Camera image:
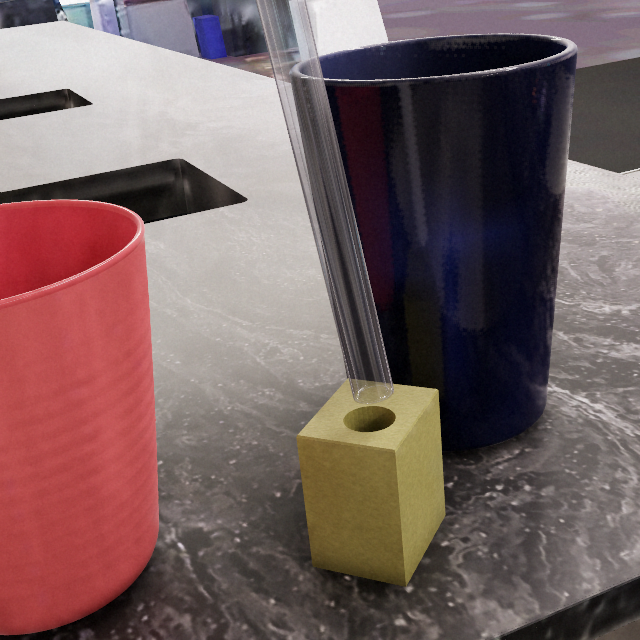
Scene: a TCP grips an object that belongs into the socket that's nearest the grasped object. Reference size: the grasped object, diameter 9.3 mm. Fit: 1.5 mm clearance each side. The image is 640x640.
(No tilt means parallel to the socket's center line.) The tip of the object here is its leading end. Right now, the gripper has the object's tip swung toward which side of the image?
Right

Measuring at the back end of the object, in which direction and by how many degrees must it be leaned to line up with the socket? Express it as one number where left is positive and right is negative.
-7°

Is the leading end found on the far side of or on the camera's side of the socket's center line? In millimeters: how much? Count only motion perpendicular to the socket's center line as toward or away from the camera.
camera's side, 4 mm

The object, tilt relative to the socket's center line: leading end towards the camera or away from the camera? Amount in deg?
0°
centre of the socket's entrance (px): [369, 418]
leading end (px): [373, 394]
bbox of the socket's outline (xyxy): [343, 406, 395, 432]
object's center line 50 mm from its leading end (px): [323, 180]
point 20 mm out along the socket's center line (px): [362, 340]
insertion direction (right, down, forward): [0.10, 0.91, 0.39]
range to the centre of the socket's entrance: 21.8 cm
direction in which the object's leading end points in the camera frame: [0.23, 0.90, 0.38]
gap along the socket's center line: 9 mm
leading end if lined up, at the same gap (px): [366, 385]
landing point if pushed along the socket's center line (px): [376, 427]
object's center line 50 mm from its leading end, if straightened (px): [354, 176]
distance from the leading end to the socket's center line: 5 mm
